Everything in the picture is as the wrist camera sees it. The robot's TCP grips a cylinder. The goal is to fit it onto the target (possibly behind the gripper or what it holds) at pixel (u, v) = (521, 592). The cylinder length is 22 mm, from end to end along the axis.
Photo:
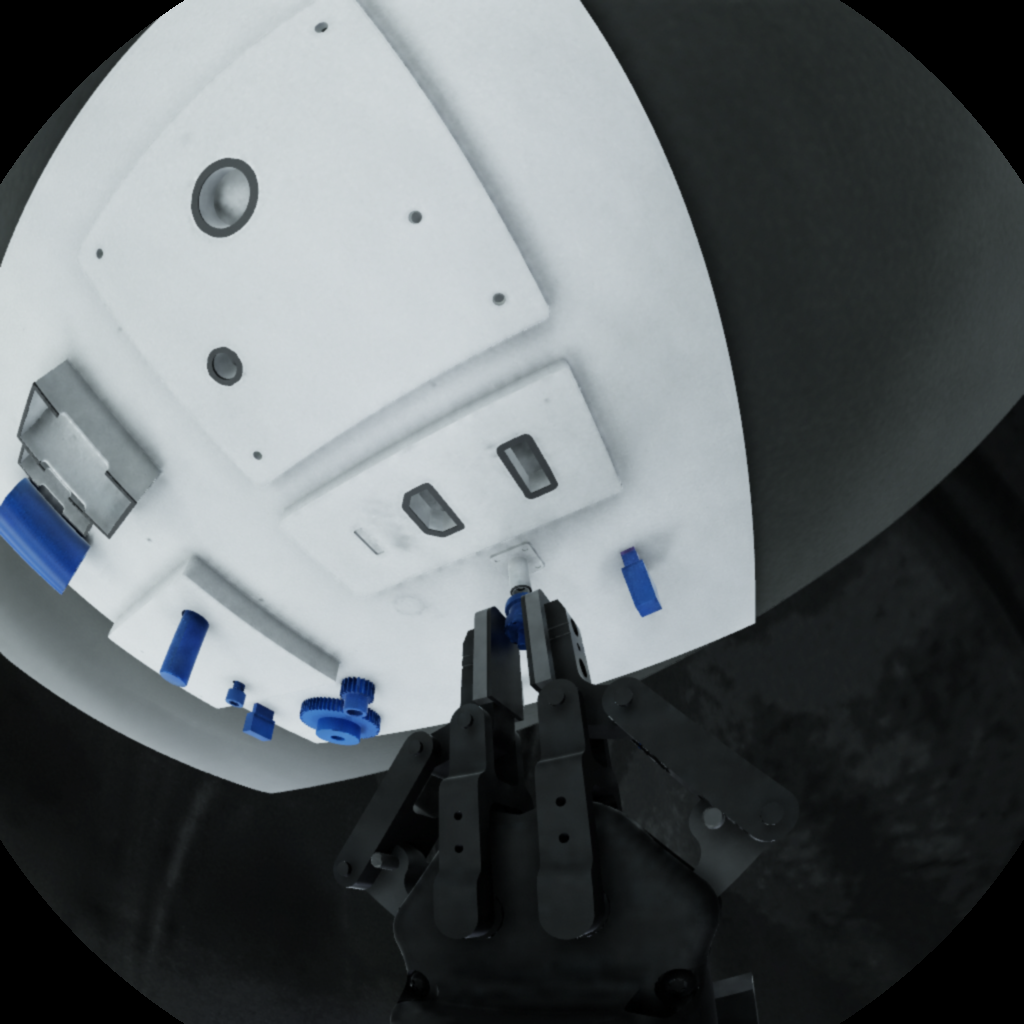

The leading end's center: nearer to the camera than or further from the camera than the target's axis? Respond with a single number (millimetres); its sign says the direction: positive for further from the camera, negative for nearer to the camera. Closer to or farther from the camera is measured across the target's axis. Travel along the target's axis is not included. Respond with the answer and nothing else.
3.0

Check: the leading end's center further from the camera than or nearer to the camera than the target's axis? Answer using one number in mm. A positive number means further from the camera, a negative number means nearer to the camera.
3.0

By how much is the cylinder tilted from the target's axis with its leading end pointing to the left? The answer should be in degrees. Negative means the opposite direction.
-5

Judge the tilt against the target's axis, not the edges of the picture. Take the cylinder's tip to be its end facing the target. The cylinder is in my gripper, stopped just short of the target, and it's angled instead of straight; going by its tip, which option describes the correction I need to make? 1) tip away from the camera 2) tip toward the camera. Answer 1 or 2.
2

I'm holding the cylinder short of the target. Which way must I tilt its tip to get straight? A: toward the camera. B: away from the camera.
A
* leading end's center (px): (523, 605)
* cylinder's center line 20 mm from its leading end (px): (523, 642)
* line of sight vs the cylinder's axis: 41°
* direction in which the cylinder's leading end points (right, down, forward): [0.03, -0.47, 0.88]
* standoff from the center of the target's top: 4.2 mm
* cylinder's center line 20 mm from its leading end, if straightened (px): (528, 650)
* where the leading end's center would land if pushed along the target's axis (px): (522, 597)
